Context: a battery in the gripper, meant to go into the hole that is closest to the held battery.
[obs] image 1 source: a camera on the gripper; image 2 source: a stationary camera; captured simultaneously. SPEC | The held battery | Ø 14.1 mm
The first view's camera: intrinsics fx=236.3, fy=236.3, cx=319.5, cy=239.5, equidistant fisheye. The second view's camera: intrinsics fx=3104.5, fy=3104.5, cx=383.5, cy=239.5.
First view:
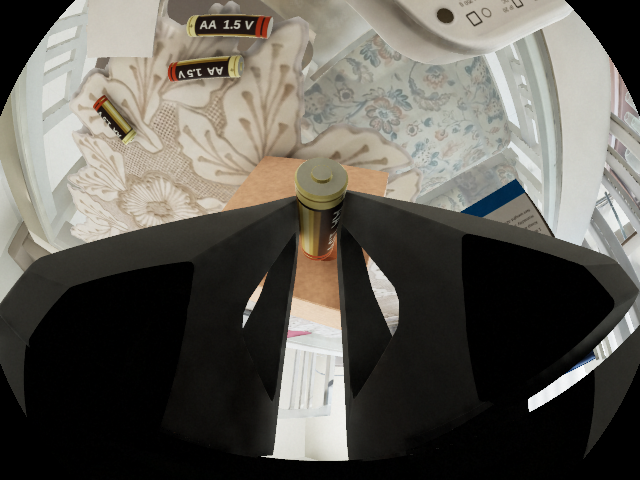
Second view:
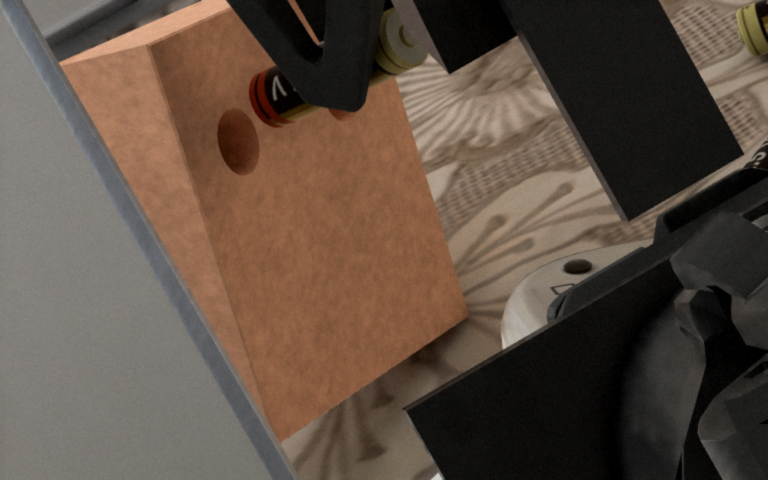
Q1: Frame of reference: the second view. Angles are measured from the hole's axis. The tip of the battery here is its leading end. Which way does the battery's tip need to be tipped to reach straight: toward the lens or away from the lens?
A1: Toward the lens, by 12°.
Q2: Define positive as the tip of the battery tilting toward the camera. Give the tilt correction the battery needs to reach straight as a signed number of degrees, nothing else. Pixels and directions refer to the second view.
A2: 12
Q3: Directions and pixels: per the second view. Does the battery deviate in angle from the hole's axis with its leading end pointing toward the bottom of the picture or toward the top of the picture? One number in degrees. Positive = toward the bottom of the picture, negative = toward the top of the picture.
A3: +8
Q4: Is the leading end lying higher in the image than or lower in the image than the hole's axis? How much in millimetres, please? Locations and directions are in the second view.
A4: 7.9 mm higher
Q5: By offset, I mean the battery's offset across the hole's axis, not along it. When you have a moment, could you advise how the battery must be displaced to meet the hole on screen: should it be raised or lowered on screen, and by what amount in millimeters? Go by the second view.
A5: Lowered, 7.9 mm
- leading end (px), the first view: x=316, y=246
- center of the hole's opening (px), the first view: x=326, y=247
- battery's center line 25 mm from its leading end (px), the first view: x=318, y=218
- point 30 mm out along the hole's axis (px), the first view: x=322, y=204
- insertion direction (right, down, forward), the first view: [0.08, 0.59, 0.81]
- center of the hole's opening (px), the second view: x=238, y=141
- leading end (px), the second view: x=270, y=100
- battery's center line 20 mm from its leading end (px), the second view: x=325, y=74
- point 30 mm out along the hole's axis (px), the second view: x=341, y=118
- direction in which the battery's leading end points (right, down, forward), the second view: [-0.65, 0.26, 0.71]
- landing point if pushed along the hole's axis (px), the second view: x=231, y=108
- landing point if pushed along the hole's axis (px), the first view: x=319, y=259
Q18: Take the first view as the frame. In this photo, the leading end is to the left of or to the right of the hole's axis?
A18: left
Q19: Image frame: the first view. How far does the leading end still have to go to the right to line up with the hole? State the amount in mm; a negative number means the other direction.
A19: +4.5
